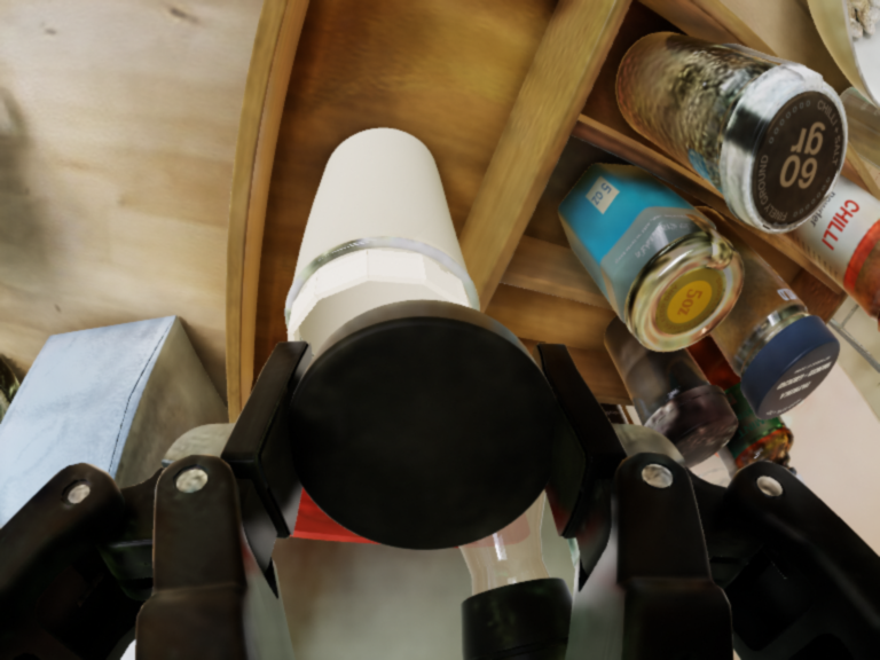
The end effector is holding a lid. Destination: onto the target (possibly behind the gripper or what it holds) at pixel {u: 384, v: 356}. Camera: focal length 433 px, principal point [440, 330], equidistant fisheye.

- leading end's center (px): [423, 419]
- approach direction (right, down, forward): [-0.13, -0.66, 0.74]
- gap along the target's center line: 17 mm
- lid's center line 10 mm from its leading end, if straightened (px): [428, 461]
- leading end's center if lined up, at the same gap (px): [388, 416]
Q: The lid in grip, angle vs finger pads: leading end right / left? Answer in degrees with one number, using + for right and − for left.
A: 0
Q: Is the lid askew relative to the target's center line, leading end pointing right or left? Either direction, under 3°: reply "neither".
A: right
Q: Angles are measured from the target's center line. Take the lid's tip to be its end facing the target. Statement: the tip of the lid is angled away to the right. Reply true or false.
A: true
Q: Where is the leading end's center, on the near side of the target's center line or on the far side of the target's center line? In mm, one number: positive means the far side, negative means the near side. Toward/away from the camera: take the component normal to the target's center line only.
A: 2
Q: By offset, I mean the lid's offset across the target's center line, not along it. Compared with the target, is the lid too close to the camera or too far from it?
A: Too far
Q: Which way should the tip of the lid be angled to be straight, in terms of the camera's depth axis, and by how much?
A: Toward the camera, 25°
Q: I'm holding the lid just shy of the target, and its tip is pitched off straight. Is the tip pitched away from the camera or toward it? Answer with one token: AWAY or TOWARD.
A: AWAY
